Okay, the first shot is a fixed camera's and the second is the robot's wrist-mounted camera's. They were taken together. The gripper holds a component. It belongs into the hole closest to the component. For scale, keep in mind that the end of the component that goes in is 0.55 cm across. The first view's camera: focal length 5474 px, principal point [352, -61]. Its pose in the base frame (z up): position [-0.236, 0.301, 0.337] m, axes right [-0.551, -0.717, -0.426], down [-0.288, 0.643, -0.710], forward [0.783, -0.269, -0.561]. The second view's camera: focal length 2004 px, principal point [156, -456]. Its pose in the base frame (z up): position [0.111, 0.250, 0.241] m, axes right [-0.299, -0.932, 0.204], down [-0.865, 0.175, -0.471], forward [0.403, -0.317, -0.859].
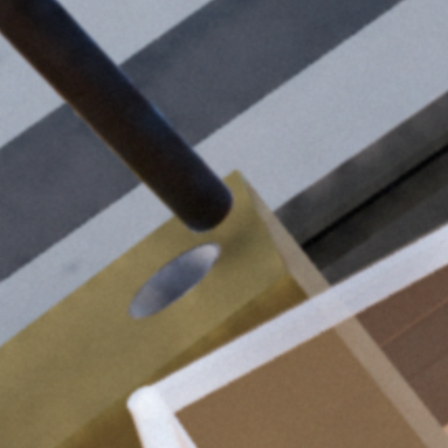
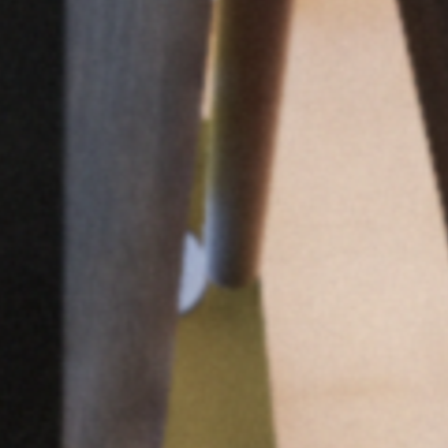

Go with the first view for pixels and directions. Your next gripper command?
Tilt the component's rear end 5° right, pivoting on its leading end. Shift the component 6 mm left and 2 mm to the far side. Then guide it straight in.

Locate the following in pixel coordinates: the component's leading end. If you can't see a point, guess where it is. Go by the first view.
[218, 219]

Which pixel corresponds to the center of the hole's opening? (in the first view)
[174, 280]

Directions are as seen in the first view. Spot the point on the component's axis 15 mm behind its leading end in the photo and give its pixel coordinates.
[101, 94]

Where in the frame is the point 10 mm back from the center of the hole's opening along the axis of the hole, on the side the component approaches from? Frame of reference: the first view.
[103, 192]

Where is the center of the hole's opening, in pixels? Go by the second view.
[154, 268]

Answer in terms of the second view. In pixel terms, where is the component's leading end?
[231, 268]

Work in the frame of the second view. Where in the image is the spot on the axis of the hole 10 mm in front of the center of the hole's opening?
[166, 211]

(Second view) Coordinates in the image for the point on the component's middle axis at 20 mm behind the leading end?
[242, 149]

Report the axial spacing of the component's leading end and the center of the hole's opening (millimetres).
2

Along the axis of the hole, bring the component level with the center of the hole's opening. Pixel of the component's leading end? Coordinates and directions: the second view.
[228, 281]

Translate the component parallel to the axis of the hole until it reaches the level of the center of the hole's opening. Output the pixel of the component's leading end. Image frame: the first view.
[235, 240]

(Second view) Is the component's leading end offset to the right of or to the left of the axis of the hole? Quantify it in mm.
6 mm right

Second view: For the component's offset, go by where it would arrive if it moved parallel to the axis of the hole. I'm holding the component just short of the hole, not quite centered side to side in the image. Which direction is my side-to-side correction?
Leftward.
